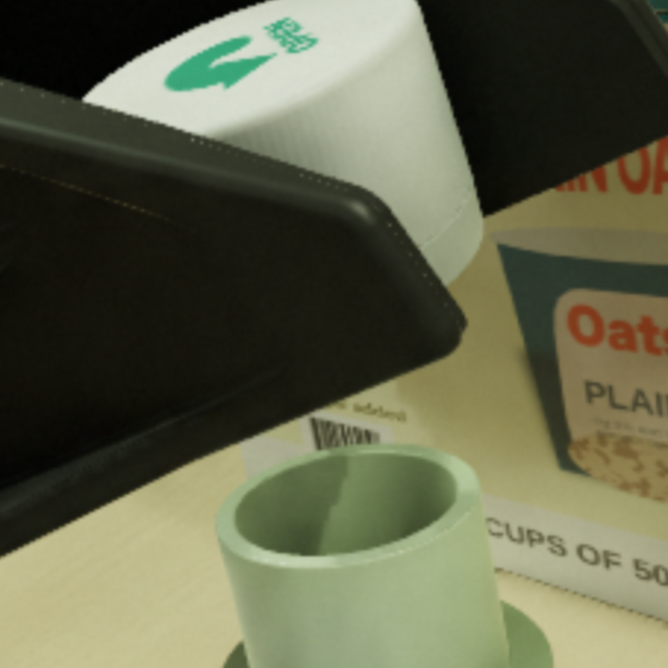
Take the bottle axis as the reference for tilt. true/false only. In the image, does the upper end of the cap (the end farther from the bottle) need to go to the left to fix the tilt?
false
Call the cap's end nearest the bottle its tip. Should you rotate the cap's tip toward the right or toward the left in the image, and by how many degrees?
Toward the left, 5°
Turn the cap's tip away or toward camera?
toward
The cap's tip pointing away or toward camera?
away
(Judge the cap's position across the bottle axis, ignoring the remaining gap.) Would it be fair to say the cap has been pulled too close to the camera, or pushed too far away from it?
pulled
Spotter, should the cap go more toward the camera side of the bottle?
No
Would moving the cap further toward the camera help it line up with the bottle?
No
